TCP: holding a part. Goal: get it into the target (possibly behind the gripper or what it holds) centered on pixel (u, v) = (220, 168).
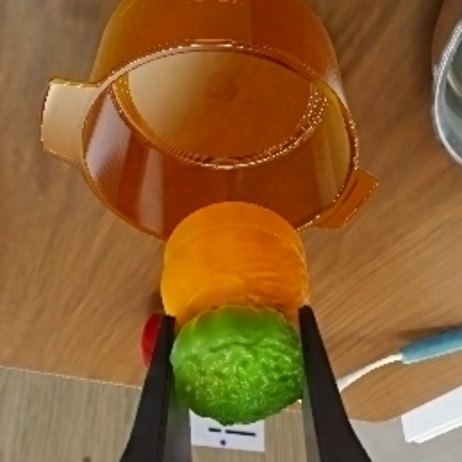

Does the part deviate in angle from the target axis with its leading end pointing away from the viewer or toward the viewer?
away

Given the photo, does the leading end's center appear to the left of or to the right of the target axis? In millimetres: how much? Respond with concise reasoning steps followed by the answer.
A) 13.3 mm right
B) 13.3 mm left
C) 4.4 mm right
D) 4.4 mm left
Leading end at (236, 261), target at (220, 168)
Gap along the axis ≈ 34.5 mm
Pushed straight in, it lands at (235, 169)
Its miss has a component of 14.5 px to the right
Scale that way ≈ 3.3 px/mm
Offset = 14.5 / 3.3 = 4.4 mm
Answer: C
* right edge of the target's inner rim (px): (348, 171)
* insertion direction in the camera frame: [-0.07, -0.84, 0.54]
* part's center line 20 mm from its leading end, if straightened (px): (237, 325)
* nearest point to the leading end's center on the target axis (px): (219, 261)
